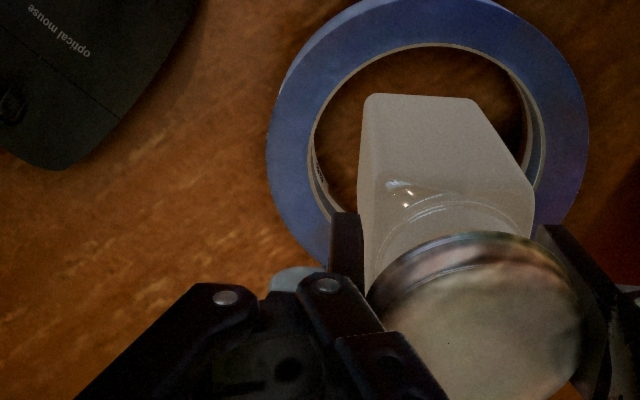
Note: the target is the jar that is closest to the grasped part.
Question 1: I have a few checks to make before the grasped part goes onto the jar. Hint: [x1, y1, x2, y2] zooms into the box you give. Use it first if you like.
[290, 50, 640, 400]
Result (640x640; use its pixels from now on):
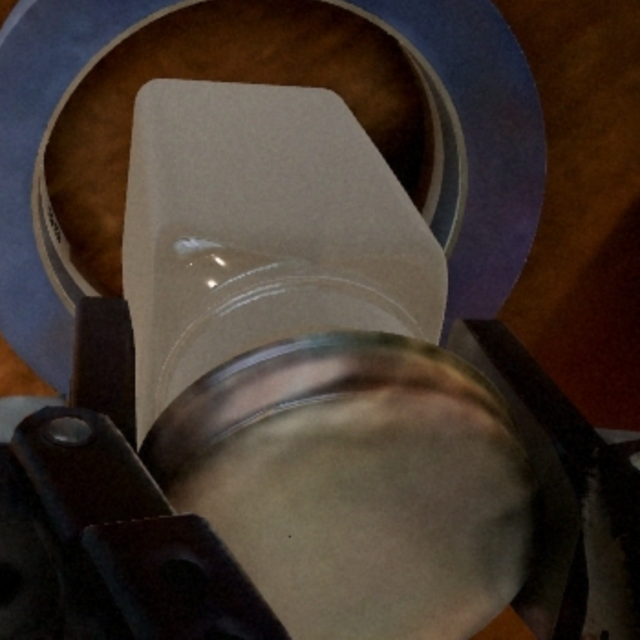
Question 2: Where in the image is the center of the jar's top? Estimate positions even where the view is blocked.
(310, 451)
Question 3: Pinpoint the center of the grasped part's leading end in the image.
(323, 486)
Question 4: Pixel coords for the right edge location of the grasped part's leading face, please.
(520, 437)
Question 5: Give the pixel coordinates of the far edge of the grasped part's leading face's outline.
(361, 614)
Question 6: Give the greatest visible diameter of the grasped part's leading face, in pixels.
396 px
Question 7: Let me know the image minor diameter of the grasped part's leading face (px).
288 px
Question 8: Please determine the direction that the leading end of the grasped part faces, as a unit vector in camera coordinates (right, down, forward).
[0.00, -0.54, 0.84]
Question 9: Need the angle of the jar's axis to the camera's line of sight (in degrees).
34°
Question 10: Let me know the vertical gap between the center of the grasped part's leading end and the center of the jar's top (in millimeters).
15.0 mm
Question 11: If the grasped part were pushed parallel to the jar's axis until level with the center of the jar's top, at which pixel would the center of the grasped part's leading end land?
(303, 419)
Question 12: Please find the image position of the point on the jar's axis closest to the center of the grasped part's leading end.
(331, 520)
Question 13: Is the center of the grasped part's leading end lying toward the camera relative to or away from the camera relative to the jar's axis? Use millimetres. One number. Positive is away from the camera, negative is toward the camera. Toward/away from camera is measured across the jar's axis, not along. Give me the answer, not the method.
-4.9
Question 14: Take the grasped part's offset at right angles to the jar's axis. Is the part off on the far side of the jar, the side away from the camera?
No
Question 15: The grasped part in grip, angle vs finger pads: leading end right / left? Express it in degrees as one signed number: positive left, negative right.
+2
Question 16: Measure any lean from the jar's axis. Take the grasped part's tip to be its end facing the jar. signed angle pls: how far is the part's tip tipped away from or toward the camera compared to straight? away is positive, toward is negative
-9°
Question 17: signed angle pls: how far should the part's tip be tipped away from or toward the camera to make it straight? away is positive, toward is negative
+9°
